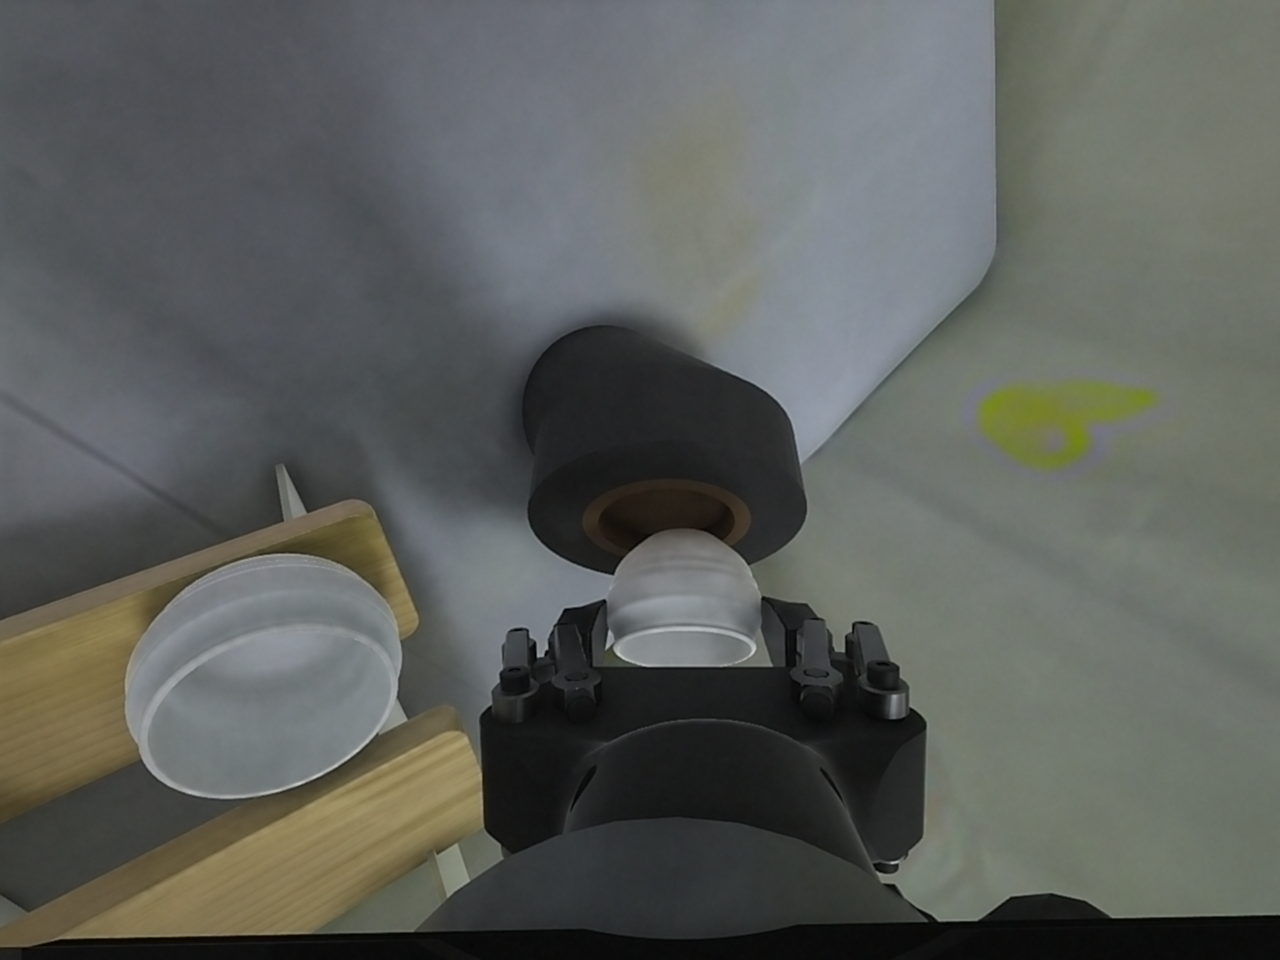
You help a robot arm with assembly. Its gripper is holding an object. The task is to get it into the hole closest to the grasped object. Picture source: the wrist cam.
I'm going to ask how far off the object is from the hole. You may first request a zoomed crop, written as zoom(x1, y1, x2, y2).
zoom(510, 460, 820, 770)
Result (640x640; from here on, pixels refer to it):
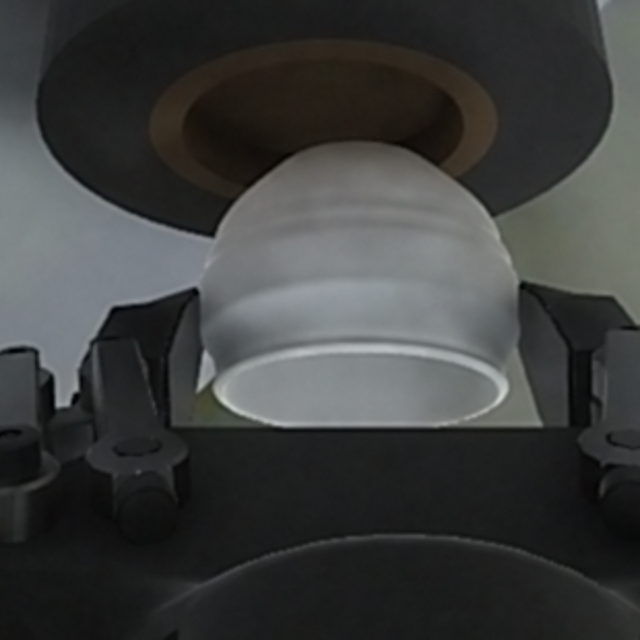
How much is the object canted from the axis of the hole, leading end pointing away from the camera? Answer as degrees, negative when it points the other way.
-1
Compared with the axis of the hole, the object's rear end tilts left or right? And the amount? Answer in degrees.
left, 1 degree
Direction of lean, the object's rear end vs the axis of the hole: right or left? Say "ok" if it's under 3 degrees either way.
ok
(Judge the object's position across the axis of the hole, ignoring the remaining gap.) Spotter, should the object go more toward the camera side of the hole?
Yes
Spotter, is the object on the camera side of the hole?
No
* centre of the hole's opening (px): (322,134)
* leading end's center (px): (354,175)
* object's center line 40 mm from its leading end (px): (359,369)
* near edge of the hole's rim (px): (318,58)
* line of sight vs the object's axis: 64 degrees
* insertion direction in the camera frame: [0.00, -0.83, 0.55]
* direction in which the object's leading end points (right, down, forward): [0.02, -0.84, 0.54]
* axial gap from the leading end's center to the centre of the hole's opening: 4 mm
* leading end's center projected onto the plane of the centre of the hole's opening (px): (353,157)
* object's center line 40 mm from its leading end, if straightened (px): (362,368)
